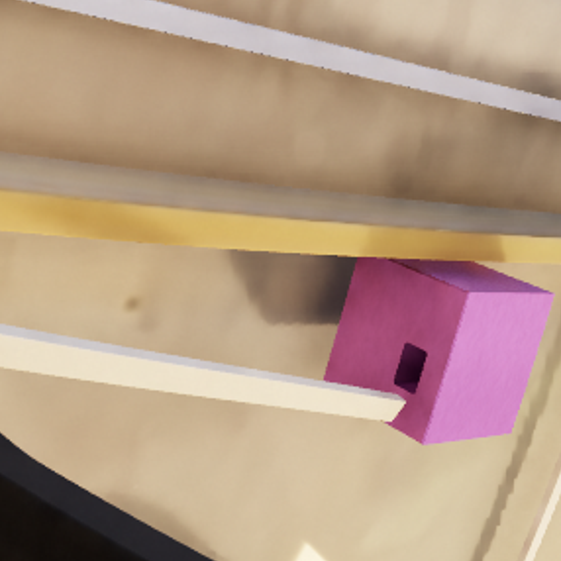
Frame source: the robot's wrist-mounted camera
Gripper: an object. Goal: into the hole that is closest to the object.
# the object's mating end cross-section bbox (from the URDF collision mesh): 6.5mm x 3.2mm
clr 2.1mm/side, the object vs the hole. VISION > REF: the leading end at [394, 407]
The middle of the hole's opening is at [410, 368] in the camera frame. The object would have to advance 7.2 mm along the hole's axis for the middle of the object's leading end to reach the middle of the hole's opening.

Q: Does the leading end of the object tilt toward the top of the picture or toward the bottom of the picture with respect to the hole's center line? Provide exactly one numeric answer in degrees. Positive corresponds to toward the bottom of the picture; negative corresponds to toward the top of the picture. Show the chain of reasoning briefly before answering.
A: Leading end at [394, 407]
50 mm back along its center line: [259, 394]
If it were straight, that would be at [221, 417]
The difference has a component of 22.6 px toward the top of the picture
At about 5.13 px/mm, that's 22.6 / 5.13 = 4.4 mm
Its back end leans asin(4.4 / 50) = 5° that way, so its leading end points toward the bottom of the picture
So: 5
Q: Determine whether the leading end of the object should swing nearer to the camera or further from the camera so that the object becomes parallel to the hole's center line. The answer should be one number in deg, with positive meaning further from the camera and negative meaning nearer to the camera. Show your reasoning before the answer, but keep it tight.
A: If it were straight, the object would be seen about 42° from end-on
It's seen about 31° from end-on
Its back end leans 42 - 31 = 11° nearer to the camera, so its leading end points further from the camera
So: -11
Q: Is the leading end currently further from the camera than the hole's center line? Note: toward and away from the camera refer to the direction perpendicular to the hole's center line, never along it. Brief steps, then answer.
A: Leading end at [394, 407], hole at [410, 368]
Gap along the axis ≈ 7.2 mm
Pushed straight in, it lands at [415, 406]
Its miss has a component of 3.5 px nearer to the camera
Scale that way ≈ 3.27 px/mm
Offset = 3.5 / 3.27 = 1.1 mm
So: No
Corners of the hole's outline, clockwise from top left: [405, 341], [428, 352], [414, 395], [392, 383]
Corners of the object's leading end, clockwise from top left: [396, 393], [406, 401], [391, 422], [382, 414]
